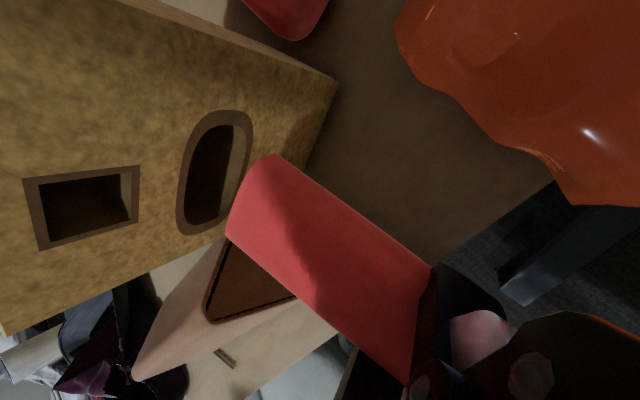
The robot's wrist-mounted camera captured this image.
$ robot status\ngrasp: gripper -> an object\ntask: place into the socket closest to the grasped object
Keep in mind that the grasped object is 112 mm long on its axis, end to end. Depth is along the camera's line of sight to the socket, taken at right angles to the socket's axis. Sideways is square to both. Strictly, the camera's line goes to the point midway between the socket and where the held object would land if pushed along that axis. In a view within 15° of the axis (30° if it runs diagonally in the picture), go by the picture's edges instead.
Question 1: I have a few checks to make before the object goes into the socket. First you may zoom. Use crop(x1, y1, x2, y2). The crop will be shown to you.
crop(120, 40, 470, 390)
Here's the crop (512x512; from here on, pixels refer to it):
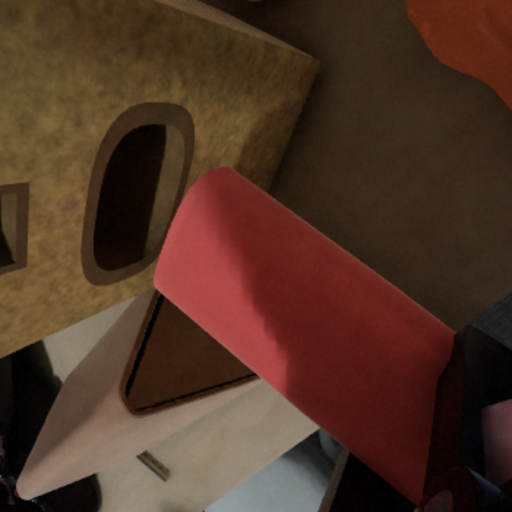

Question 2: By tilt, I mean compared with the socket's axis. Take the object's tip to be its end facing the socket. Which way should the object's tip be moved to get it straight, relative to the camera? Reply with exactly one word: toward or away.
away

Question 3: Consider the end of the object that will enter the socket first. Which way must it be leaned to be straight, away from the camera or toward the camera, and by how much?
Away from the camera, 7°

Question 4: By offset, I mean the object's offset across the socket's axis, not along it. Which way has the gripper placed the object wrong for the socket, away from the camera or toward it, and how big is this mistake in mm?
Away from the camera, 11.1 mm.

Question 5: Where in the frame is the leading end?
(193, 231)

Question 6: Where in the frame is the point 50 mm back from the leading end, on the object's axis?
(345, 350)

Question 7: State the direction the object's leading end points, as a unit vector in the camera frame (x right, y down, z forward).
[-0.79, -0.58, 0.18]

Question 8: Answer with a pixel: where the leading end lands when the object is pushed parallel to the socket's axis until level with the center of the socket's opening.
(168, 211)

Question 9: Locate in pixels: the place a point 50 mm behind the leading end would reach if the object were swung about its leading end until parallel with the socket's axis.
(346, 352)
